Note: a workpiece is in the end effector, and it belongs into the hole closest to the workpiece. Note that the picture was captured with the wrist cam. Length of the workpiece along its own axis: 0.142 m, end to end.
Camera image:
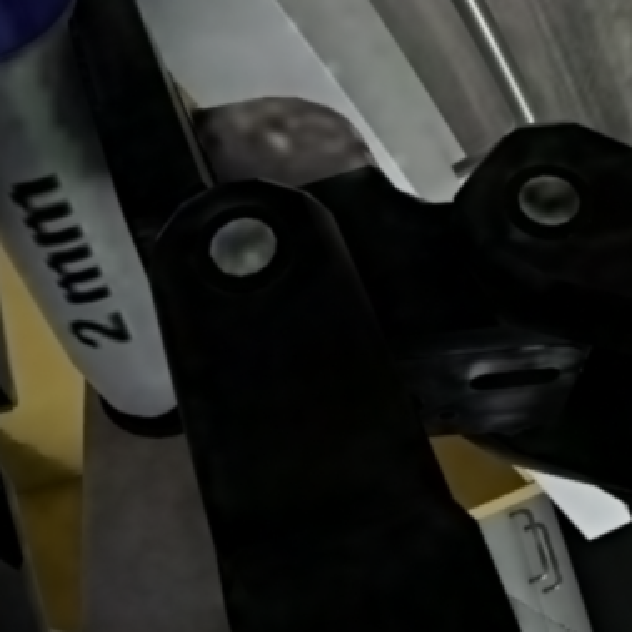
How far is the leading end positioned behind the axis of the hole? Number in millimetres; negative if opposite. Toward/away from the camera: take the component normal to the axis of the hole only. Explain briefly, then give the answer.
Leading end at (153, 390), hole at (164, 381)
Gap along the axis ≈ 11.1 mm
Pushed straight in, it lands at (167, 422)
Its miss has a component of 38.2 px toward the viewer
Scale that way ≈ 4.42 px/mm
Offset = 38.2 / 4.42 = 8.6 mm
Answer: -8.6

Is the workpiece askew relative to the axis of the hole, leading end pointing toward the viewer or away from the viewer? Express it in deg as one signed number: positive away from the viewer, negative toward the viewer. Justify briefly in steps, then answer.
If it were straight, the workpiece would be seen about 35° from end-on
It's seen about 29° from end-on
Its back end leans 35 - 29 = 6° toward the viewer, so its leading end points away from the viewer
Answer: 6
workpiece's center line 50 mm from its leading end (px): (65, 215)
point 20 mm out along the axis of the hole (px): (139, 320)
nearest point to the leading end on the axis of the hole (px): (151, 349)
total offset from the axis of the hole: 9.0 mm
